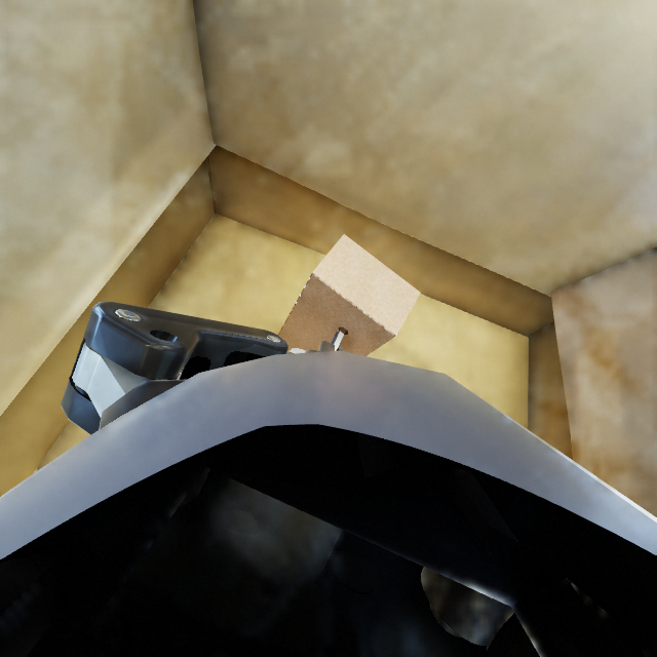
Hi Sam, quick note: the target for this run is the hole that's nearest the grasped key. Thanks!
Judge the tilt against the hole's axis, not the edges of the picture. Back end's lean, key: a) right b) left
a
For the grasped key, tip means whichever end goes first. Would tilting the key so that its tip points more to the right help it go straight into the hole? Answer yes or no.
yes
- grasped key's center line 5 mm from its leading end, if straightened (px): (335, 340)
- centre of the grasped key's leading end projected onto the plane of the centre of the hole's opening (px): (343, 329)
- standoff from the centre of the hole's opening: 3.9 mm
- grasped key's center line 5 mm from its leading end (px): (337, 340)
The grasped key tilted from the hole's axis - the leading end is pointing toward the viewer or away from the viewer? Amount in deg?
Hard to tell from this view: somewhere between 3° toward and 26° away. I'd look again from closer, or from another side.
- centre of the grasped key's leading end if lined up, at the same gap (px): (339, 335)
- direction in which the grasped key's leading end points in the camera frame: [0.33, -0.68, 0.65]
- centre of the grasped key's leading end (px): (340, 334)
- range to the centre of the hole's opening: 19.3 cm
